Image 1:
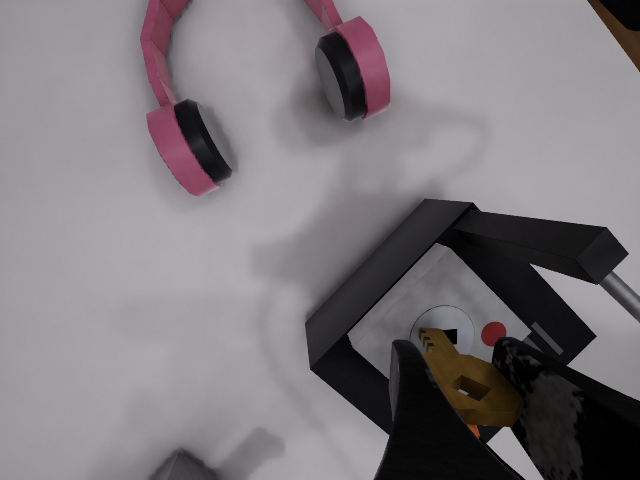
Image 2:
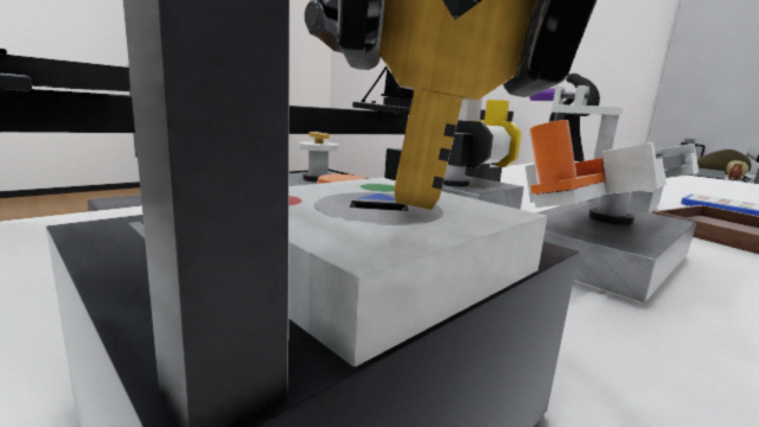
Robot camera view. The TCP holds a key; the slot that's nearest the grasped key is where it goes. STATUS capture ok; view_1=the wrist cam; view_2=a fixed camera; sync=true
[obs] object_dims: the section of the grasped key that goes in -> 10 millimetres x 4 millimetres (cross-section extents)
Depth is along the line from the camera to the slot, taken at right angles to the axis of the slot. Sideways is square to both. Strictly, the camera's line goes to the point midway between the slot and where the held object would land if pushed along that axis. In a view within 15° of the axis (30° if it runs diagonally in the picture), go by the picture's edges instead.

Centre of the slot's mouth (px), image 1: (442, 337)
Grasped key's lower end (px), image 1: (427, 329)
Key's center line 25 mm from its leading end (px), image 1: (447, 360)
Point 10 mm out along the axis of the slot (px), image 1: (453, 348)
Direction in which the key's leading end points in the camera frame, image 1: [0.04, -0.18, 0.98]
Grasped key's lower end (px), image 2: (413, 205)
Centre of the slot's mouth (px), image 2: (379, 205)
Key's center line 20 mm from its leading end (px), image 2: (433, 113)
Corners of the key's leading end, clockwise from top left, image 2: (393, 200), (433, 208), (434, 211), (393, 203)
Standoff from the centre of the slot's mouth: 0.002 m
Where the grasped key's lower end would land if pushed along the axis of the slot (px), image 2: (413, 213)
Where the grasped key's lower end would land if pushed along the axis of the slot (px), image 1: (426, 328)
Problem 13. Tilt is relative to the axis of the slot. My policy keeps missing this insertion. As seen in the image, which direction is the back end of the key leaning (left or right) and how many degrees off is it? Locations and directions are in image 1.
Left, 6.2 degrees
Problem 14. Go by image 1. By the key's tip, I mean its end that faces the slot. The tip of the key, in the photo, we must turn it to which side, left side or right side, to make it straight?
left
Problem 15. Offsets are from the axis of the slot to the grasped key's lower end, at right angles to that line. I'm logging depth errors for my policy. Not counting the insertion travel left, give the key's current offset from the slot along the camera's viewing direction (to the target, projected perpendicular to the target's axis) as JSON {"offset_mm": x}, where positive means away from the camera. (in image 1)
{"offset_mm": -9}
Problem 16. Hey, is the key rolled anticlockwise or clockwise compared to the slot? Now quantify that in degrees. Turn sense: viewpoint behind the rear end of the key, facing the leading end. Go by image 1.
4.6° clockwise
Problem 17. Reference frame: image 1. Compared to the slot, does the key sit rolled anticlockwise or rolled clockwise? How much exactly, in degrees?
4.6° clockwise
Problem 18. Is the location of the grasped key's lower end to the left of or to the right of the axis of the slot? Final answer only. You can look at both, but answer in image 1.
Left
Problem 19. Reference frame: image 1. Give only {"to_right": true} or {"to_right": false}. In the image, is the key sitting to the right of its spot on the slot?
{"to_right": false}
